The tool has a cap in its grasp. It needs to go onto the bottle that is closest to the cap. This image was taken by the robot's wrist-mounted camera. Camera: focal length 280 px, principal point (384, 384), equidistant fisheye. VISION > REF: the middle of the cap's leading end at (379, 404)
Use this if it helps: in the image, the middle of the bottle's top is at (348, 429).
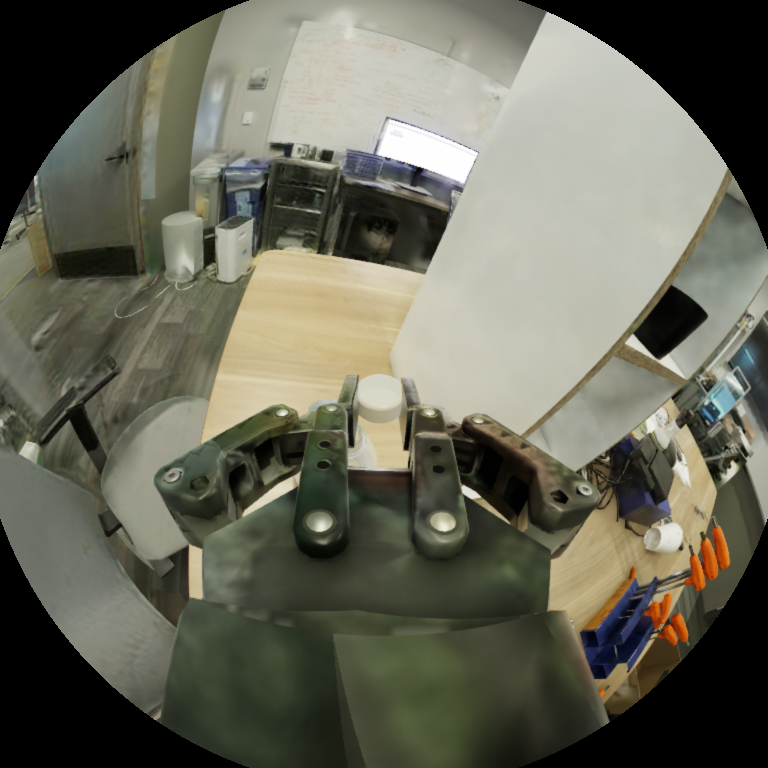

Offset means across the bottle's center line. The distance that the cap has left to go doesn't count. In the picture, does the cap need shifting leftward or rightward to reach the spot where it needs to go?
It needs shifting leftward.

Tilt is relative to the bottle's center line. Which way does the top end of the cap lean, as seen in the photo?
Left

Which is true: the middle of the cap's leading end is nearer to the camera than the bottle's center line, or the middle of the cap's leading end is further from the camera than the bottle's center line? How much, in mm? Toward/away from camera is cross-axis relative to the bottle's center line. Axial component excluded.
0.5 mm nearer

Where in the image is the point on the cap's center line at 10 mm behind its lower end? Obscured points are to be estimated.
(380, 391)

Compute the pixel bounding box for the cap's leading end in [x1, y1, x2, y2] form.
[355, 387, 402, 423]

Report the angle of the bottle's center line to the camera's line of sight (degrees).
33

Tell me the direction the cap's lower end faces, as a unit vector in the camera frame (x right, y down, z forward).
[-0.05, 0.71, 0.70]

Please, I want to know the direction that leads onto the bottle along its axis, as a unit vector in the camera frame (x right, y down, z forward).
[-0.30, 0.63, 0.72]

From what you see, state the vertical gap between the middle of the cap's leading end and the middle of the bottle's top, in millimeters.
35.6

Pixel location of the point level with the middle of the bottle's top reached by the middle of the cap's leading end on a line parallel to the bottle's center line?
(363, 437)

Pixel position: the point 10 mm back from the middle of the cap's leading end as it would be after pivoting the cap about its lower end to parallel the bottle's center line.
(385, 393)
